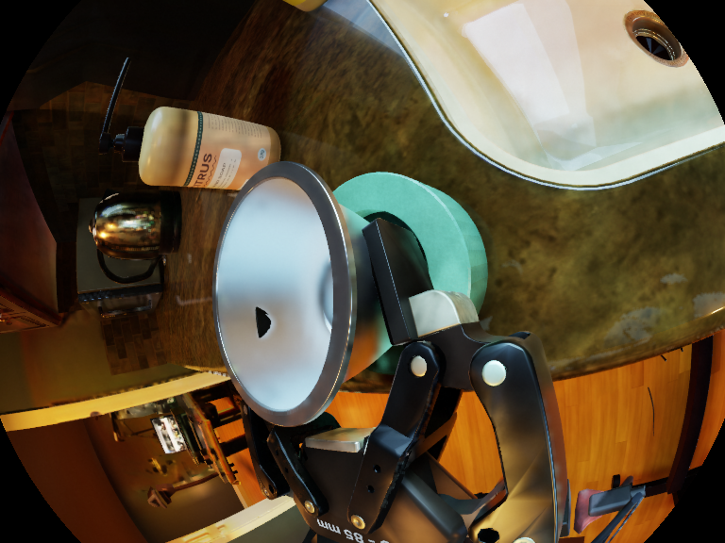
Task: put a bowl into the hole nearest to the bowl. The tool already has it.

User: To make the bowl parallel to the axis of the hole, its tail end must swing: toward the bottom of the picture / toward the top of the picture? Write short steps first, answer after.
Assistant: Leading end at (361, 293)
50 mm back along its center line: (271, 294)
If it were straight, that would be at (273, 313)
The difference has a component of 18.9 px toward the top of the picture
At about 2.8 px/mm, that's 18.9 / 2.8 = 6.8 mm
Its tail end leans asin(6.8 / 50) = 8° that way, so its leading end points toward the bottom of the picture
Final answer: Down

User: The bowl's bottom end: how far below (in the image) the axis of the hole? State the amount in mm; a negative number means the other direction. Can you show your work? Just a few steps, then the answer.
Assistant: Leading end at (361, 293), hole at (367, 276)
Gap along the axis ≈ 5.9 mm
Pushed straight in, it lands at (369, 291)
Its miss has a component of 14.6 px toward the bottom of the picture
Scale that way ≈ 2.0 px/mm
Offset = 14.6 / 2.0 = 7.3 mm
Final answer: 7.3

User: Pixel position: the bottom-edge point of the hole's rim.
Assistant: (381, 341)

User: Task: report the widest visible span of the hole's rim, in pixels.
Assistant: 133

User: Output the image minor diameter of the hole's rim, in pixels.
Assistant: 105

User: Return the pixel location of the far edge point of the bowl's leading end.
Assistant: (322, 299)

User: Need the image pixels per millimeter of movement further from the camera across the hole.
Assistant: 1.6
